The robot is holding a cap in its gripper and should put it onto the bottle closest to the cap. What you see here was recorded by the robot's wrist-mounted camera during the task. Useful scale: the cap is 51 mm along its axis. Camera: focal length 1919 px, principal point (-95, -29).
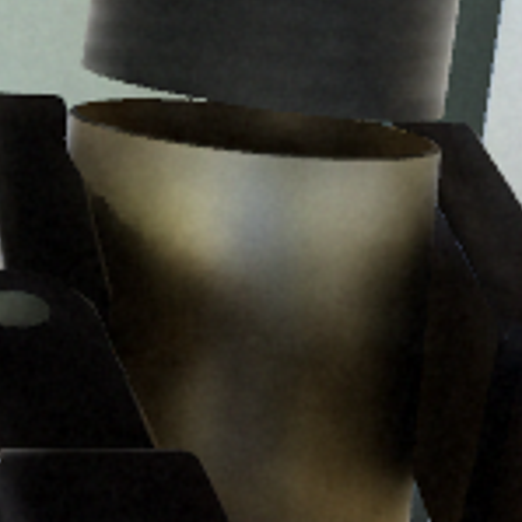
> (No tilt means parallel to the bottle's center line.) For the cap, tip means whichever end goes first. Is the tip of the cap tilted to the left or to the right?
The tip is tilted to the left.

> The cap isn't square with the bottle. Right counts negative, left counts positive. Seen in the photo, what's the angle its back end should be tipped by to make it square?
2°
